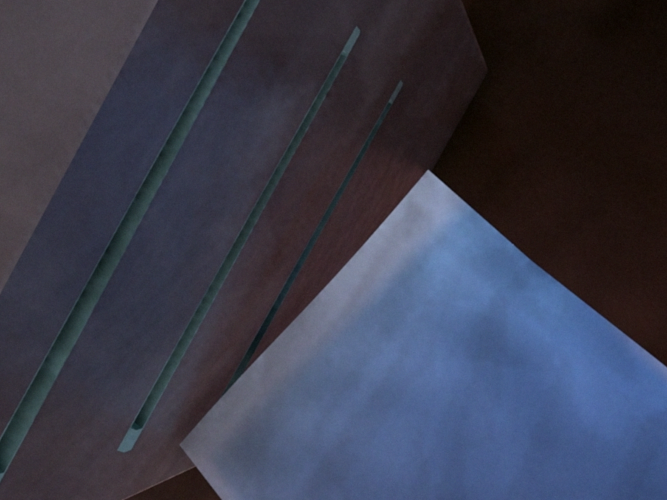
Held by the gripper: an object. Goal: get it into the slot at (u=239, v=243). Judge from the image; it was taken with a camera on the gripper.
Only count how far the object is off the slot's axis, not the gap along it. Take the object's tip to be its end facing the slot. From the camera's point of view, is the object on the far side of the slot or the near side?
The far side
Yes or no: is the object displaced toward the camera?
No
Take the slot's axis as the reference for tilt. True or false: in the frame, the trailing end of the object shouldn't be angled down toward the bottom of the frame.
True
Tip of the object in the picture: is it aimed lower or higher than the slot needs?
higher
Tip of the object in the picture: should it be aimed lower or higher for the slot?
lower
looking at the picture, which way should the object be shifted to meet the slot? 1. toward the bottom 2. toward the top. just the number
2
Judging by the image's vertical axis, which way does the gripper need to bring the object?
Up
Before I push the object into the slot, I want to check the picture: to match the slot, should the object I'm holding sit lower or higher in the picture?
higher
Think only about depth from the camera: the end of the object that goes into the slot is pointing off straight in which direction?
Away from the camera
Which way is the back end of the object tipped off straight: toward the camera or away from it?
The back end is tipped toward the camera.
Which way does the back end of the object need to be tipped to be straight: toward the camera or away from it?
The back end needs to be tipped away from the camera.
